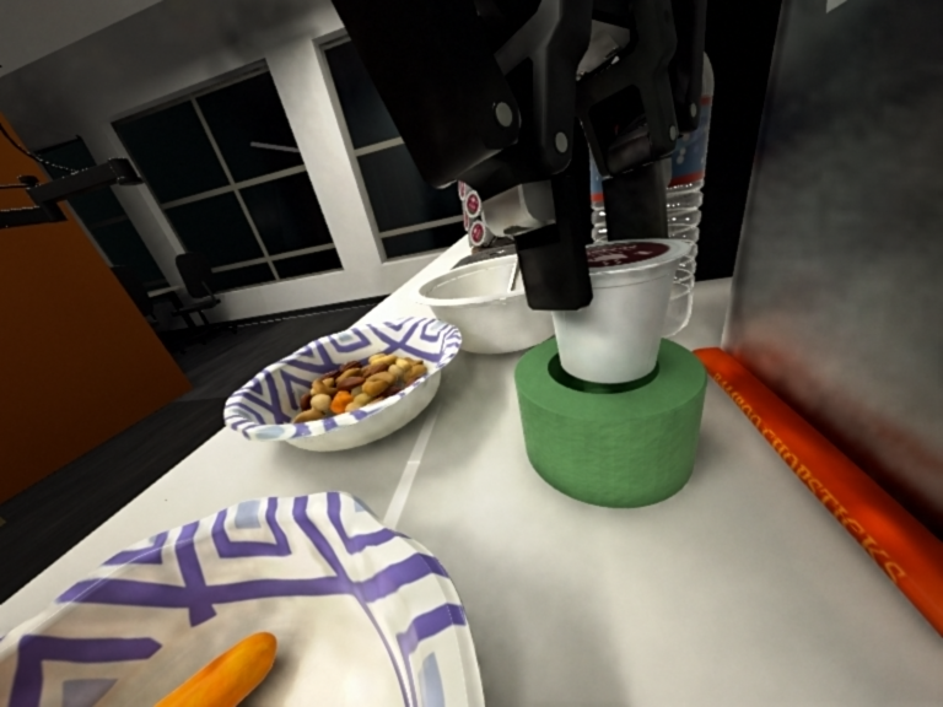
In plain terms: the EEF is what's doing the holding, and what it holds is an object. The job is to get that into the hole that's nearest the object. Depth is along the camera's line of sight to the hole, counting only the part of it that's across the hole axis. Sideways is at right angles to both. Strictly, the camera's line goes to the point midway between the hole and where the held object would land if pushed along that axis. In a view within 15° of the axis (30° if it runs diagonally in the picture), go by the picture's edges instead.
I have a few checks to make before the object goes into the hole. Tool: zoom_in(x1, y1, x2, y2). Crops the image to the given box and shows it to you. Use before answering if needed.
zoom_in(470, 240, 710, 480)
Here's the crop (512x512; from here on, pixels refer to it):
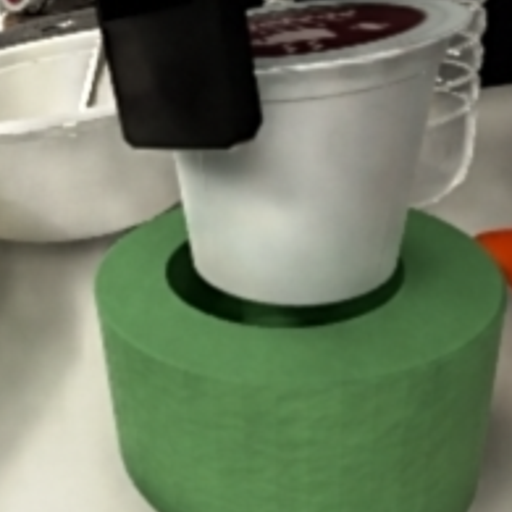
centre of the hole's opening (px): (277, 264)
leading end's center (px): (289, 259)
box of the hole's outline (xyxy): [165, 216, 404, 328]
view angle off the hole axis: 60 degrees
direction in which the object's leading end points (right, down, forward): [0.19, 0.89, 0.42]
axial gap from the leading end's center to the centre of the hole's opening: 0.0012 m
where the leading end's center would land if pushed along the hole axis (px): (289, 265)
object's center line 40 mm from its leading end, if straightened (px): (287, 55)
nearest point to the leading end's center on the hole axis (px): (277, 259)
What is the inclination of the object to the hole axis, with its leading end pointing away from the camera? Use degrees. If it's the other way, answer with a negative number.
-1
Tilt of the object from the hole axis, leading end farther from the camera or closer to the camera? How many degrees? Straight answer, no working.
closer, 1 degree
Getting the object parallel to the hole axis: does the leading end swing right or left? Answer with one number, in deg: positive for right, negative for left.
0
